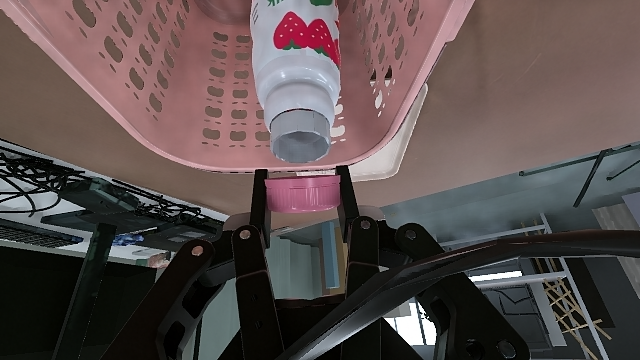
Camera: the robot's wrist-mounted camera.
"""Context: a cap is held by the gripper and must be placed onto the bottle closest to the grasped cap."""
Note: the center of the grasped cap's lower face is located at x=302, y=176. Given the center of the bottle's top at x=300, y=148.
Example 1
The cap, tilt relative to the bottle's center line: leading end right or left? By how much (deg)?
1 deg left

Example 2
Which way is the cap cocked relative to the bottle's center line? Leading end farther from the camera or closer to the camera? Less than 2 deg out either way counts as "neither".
closer

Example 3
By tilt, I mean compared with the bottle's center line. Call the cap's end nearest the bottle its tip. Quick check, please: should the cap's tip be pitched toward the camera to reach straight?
No

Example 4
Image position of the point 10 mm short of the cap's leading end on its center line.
x=303, y=195

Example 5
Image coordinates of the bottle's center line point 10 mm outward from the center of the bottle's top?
x=301, y=163

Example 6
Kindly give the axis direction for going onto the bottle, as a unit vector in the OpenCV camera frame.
[-0.07, -0.89, 0.44]

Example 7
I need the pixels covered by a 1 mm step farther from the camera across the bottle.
1.0

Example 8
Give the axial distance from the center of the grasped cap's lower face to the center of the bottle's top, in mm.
18

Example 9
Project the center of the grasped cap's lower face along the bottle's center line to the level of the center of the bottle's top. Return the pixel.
x=301, y=148

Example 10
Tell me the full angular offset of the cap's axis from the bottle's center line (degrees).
29
